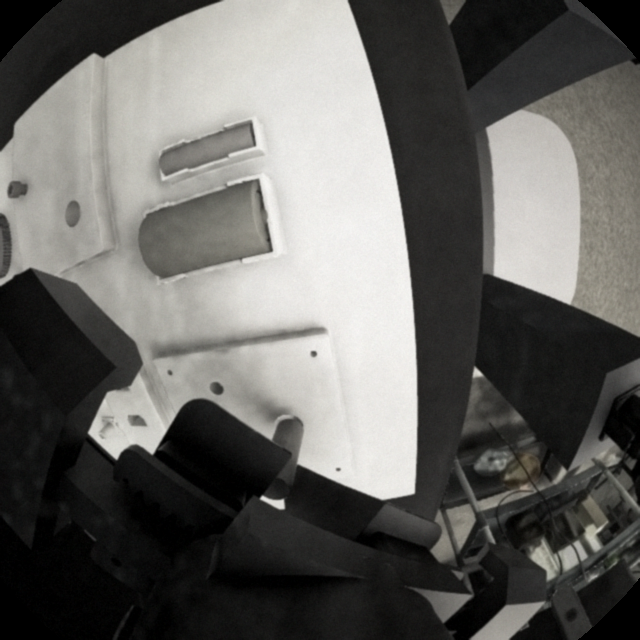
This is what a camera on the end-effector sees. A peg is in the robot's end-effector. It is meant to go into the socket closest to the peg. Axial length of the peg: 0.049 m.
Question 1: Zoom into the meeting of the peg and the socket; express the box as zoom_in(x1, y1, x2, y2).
zoom_in(180, 360, 340, 520)
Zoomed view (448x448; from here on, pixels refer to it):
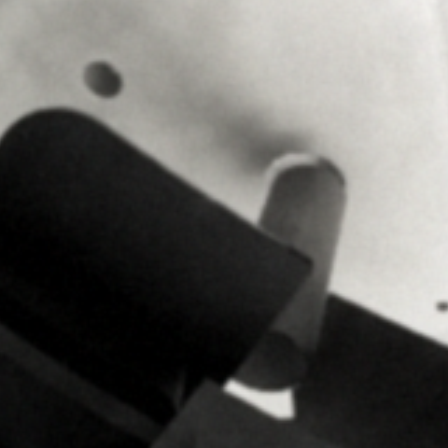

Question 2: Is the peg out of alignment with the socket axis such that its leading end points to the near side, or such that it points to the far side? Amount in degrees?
far side, 5.3 degrees

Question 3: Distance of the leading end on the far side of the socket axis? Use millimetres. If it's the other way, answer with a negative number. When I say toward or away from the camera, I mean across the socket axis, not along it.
-3.8

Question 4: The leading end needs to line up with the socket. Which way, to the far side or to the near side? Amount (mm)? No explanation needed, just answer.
far side, 3.8 mm

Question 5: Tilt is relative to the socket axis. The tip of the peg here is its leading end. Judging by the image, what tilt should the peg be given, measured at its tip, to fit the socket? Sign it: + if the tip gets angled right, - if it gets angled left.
-3.8°
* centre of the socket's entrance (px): [305, 184]
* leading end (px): [309, 195]
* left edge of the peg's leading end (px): [271, 186]
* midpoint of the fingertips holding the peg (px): [282, 287]
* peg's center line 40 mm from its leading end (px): [270, 324]
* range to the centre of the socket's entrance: 17.7 cm
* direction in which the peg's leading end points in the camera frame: [0.07, -0.21, 0.98]
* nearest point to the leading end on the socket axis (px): [301, 207]
